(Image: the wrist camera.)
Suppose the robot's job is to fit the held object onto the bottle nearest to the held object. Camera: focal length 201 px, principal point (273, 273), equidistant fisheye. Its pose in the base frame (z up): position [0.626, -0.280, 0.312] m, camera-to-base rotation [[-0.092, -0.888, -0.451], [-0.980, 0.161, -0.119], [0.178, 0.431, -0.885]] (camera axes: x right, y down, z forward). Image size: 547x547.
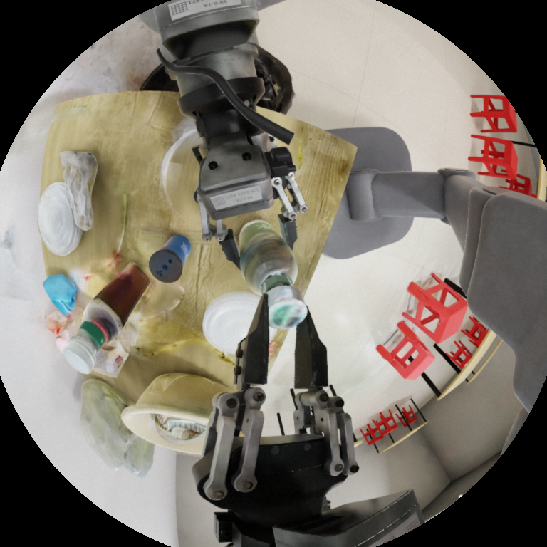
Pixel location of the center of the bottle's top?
(280, 295)

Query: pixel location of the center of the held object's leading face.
(282, 301)

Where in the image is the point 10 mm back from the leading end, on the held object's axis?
(284, 311)

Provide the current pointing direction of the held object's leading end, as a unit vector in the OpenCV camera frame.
[-0.11, -0.59, 0.80]

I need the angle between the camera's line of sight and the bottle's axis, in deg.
34

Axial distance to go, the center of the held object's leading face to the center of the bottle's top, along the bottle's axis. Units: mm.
13 mm

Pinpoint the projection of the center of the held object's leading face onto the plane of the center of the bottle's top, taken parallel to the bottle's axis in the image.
(278, 291)

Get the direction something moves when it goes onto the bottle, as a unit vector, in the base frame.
[0.00, 0.00, -1.00]

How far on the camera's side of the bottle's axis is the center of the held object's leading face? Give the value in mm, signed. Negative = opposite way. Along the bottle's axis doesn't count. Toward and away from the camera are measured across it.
3

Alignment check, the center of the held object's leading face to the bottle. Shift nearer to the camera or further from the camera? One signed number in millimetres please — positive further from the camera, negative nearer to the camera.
3

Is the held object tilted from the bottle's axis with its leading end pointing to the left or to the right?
right

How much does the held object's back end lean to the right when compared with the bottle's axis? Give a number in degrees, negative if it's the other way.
-7

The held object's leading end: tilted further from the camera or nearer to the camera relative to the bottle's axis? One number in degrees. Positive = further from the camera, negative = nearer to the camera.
-9

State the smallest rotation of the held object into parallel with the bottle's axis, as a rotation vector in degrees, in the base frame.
[5, 10, 0]

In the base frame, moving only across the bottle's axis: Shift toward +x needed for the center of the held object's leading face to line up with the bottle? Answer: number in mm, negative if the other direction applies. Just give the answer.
-3
